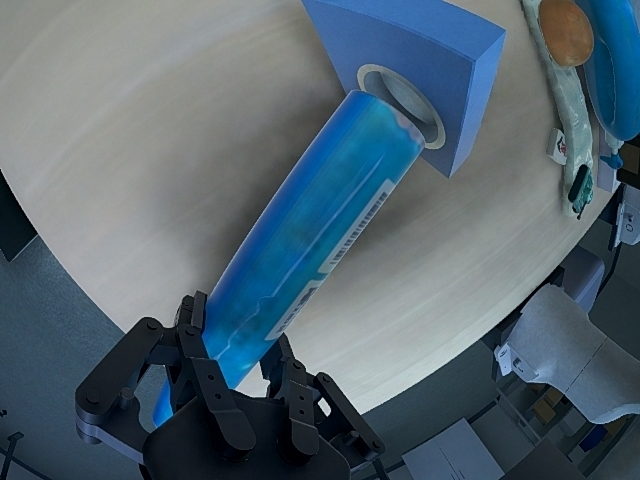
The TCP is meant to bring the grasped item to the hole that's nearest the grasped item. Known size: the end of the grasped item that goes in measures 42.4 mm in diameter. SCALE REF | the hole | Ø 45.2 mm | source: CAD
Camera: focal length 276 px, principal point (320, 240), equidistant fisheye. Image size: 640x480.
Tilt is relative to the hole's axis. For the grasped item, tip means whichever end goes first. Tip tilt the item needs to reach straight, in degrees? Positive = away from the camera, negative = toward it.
+7.8°

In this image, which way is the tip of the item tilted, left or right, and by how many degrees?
Left, 7.3 degrees
